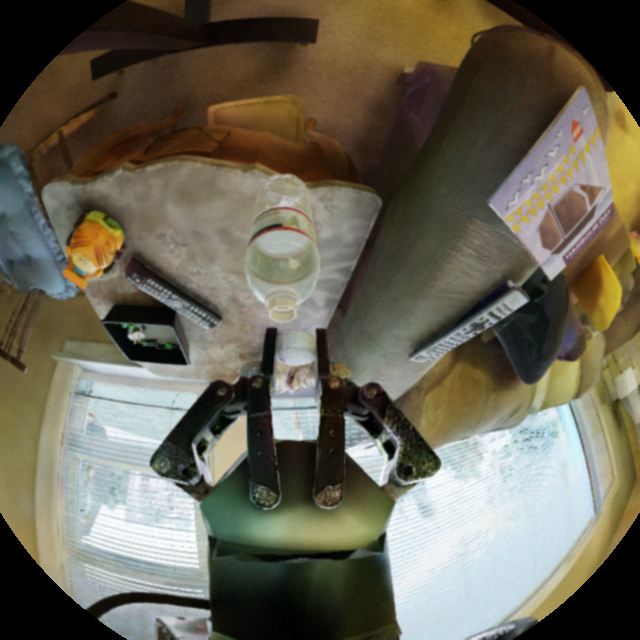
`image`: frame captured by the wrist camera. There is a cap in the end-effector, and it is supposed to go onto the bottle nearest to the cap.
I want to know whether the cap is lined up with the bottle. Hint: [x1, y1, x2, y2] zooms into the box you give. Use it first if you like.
[230, 280, 350, 400]
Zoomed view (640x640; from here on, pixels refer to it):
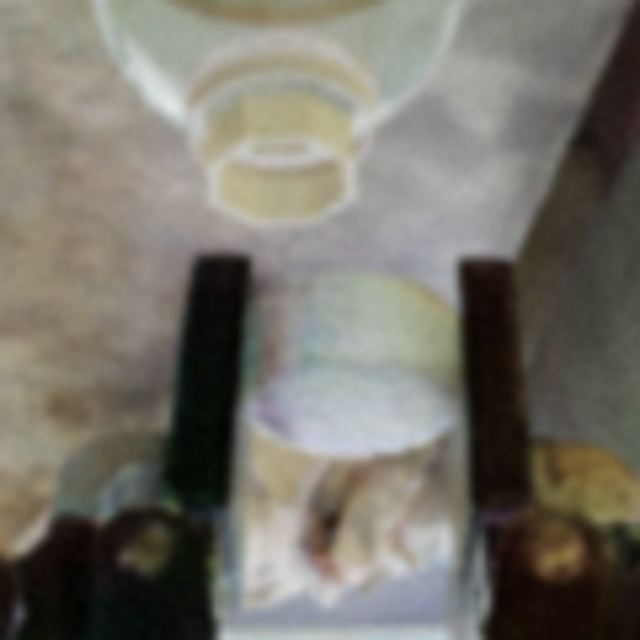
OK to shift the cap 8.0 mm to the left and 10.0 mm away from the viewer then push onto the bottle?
Not yet. Swing the cap's tail end 3.5° to the right, pivoting on its leading end. Then make that move, and guide it straight on.
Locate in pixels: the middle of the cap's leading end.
(350,330)
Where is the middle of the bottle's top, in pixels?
(281,184)
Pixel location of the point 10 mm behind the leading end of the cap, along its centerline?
(349,406)
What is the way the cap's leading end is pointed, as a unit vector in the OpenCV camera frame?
[-0.04, -0.83, 0.56]
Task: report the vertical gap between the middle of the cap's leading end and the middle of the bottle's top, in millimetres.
29.4
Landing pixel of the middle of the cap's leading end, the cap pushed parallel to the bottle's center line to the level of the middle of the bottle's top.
(340,136)
